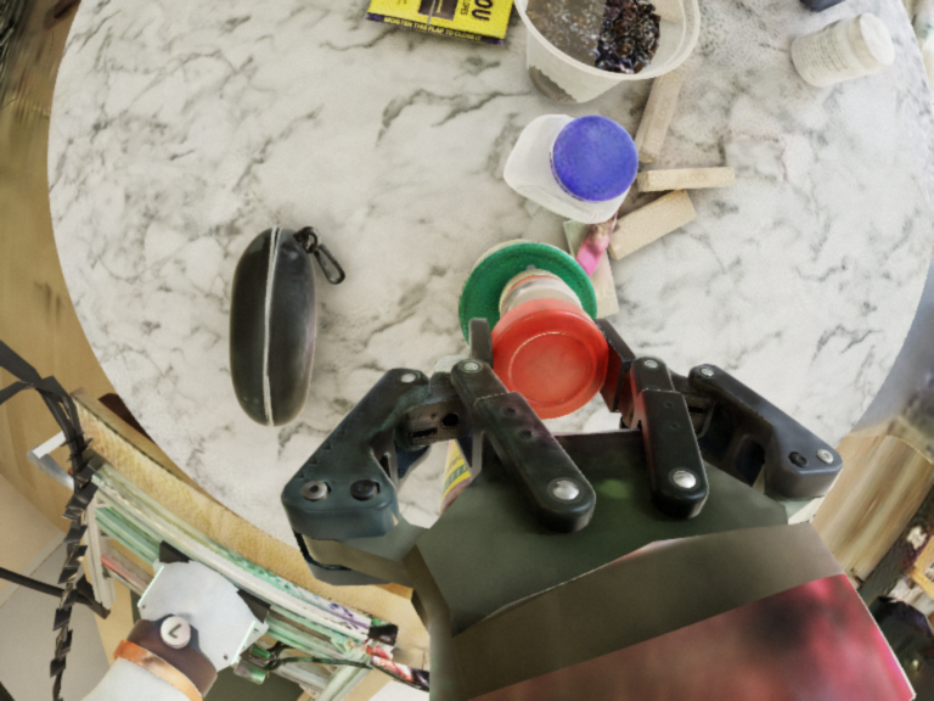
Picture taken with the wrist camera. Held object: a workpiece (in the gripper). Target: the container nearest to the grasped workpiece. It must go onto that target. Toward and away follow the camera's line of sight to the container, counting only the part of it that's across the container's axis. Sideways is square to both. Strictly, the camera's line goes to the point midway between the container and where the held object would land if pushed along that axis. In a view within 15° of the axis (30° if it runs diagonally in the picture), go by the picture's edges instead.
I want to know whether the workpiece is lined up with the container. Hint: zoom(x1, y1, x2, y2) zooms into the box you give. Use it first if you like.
zoom(410, 240, 660, 490)
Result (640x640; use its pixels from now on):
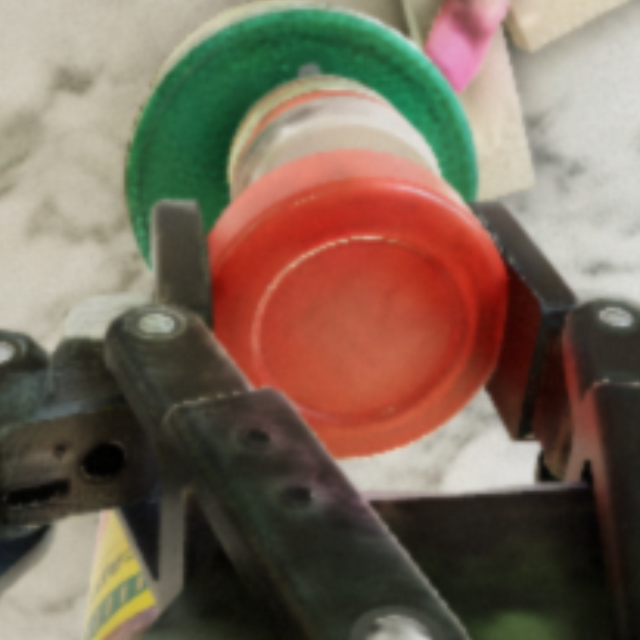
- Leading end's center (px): (342, 288)
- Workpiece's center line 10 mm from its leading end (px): (355, 321)
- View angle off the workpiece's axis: 29°
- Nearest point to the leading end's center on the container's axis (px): (398, 318)
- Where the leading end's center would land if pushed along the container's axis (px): (306, 200)
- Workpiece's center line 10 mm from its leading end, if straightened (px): (352, 311)
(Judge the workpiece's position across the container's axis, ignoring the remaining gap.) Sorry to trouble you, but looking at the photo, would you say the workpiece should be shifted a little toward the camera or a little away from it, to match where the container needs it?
away
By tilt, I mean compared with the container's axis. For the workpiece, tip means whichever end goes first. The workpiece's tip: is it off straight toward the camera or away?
Toward, by 9°.
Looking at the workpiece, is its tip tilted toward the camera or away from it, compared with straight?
toward
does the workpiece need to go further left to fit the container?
no
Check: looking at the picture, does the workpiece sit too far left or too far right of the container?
Too far left
